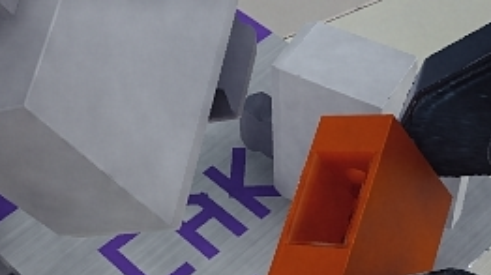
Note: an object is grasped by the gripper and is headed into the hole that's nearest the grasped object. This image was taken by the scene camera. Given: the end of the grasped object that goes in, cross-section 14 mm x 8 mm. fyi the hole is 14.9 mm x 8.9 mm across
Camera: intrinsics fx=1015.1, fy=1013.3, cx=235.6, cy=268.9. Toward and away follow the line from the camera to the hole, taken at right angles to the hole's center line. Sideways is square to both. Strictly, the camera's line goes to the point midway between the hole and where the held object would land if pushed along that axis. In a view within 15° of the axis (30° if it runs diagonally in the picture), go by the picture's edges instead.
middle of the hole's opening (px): [330, 197]
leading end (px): [234, 88]
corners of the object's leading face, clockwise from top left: [225, 55], [262, 48], [244, 122], [206, 128]
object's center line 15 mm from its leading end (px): [175, 24]
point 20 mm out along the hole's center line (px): [268, 133]
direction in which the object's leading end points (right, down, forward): [0.52, 0.43, 0.74]
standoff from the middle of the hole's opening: 28.9 mm
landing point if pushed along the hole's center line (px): [327, 185]
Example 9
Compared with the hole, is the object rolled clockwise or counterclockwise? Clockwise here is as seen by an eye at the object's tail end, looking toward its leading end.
counterclockwise
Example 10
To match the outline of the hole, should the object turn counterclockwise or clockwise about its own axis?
clockwise
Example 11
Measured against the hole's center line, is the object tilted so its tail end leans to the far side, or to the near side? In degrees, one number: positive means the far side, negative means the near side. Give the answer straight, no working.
0
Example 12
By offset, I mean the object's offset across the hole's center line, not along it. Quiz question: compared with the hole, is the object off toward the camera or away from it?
Away from it
